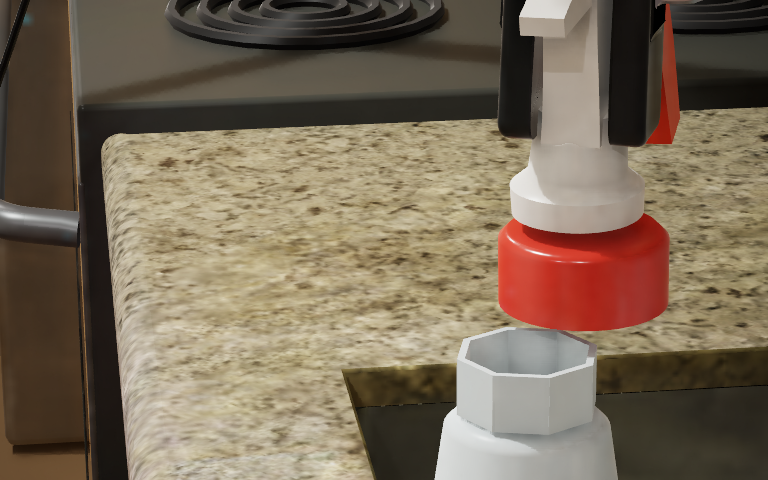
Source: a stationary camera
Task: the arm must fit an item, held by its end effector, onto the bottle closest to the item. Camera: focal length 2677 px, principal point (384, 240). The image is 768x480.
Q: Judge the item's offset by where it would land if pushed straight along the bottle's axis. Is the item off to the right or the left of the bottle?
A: It's off to the right.

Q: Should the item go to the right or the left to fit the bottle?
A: It should go to the left.

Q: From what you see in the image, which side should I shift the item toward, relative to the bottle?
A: The left

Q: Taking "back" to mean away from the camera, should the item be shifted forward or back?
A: forward
